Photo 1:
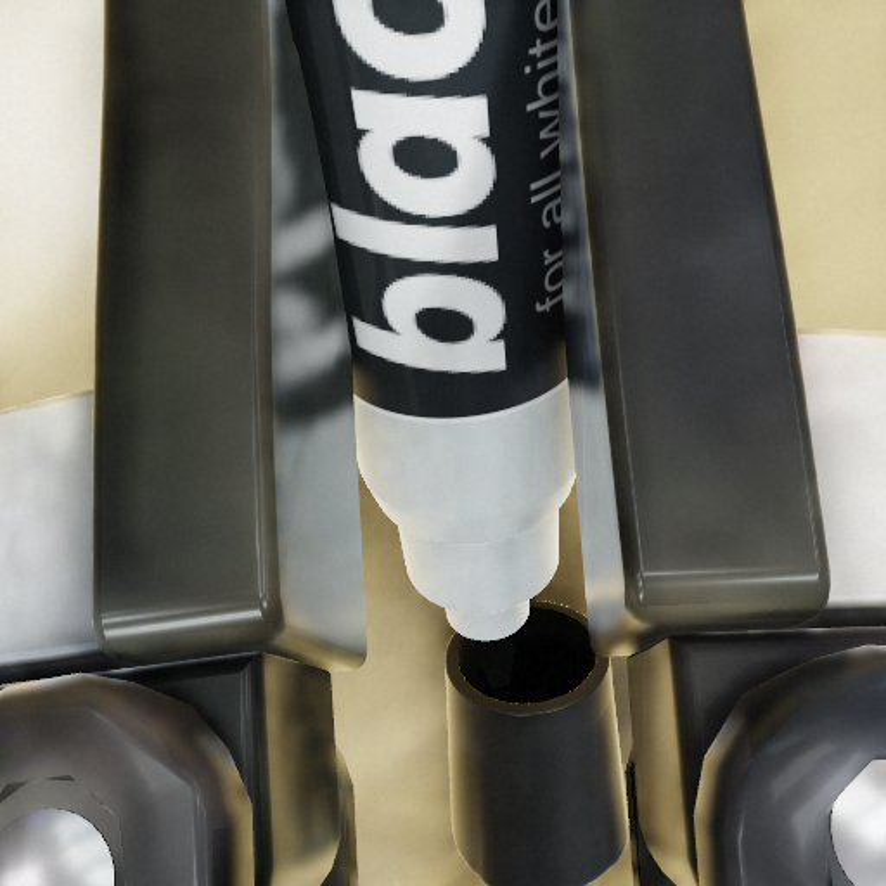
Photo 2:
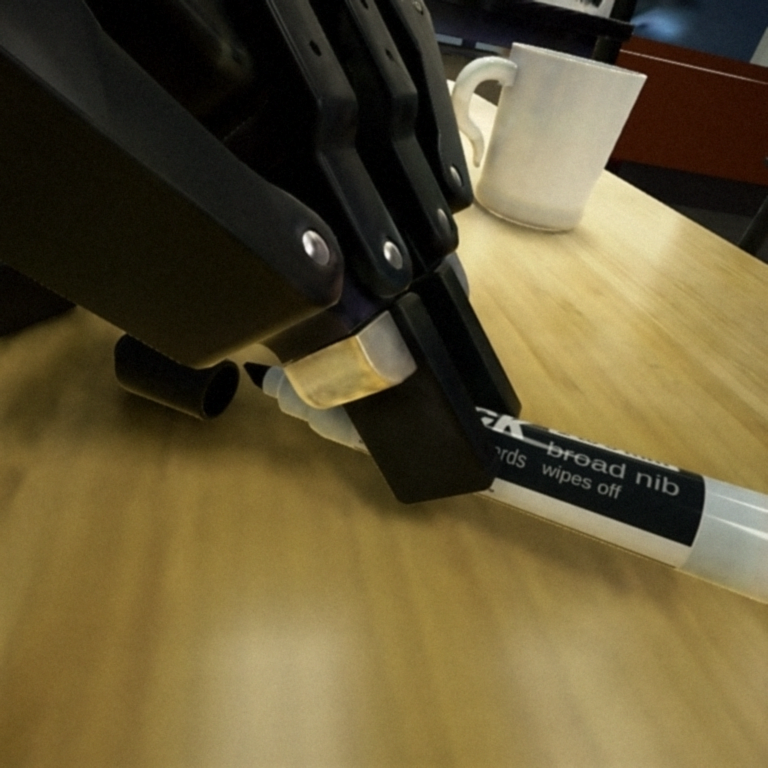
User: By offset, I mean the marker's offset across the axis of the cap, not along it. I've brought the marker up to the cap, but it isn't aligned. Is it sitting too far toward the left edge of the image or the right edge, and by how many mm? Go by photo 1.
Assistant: The left edge, 2.8 mm

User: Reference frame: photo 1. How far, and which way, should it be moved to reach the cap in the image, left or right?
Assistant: 2.8 mm right

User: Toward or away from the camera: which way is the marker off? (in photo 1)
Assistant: Toward the camera

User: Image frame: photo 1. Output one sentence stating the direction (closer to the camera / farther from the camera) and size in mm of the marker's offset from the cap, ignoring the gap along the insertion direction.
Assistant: The marker is 7.4 mm closer to the camera.

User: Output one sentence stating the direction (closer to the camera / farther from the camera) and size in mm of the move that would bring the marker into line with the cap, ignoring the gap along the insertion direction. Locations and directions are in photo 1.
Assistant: Move it 7.4 mm farther from the camera.

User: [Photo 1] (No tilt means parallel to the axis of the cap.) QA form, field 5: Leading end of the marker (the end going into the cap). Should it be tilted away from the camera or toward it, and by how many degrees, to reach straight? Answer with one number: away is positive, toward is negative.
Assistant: -6°

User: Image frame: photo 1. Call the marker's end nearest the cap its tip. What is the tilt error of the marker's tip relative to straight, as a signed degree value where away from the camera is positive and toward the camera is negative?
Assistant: +6°

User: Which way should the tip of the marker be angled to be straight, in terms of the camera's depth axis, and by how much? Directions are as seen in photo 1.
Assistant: Toward the camera, 6°
